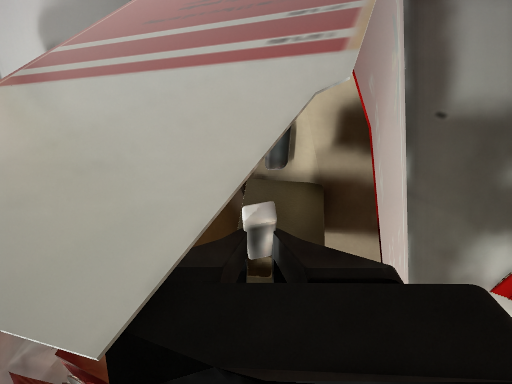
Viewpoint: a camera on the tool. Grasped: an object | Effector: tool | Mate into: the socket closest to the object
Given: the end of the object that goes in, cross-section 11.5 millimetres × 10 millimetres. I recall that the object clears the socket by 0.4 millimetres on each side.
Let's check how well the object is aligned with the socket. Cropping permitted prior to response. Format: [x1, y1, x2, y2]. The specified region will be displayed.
[180, 190, 320, 330]
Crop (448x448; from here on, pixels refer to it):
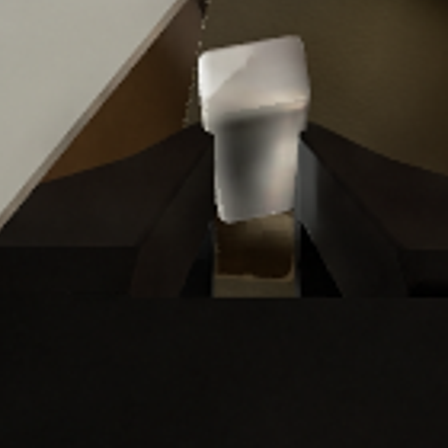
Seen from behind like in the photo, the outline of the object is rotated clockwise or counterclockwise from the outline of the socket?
counterclockwise
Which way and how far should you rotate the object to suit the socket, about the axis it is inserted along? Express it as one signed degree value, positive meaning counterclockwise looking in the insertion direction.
-12°
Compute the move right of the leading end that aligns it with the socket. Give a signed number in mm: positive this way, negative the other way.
-0.2
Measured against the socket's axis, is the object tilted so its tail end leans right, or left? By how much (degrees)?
0 degrees
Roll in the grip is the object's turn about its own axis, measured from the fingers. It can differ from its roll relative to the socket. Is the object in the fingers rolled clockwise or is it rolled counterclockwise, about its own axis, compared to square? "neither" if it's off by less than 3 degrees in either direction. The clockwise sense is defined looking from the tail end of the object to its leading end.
Counterclockwise
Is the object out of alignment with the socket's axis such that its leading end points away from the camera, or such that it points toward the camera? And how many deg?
Away, 7 degrees
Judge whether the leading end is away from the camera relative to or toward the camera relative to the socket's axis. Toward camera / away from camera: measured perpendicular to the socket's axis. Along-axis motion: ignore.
Toward
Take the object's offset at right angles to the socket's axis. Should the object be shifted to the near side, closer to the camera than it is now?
No
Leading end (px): (251, 191)
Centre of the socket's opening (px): (250, 244)
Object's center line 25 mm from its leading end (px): (250, 81)
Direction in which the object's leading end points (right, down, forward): [0.01, 0.62, 0.78]
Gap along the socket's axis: 16.9 mm
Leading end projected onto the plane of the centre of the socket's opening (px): (252, 263)
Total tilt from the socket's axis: 7 degrees
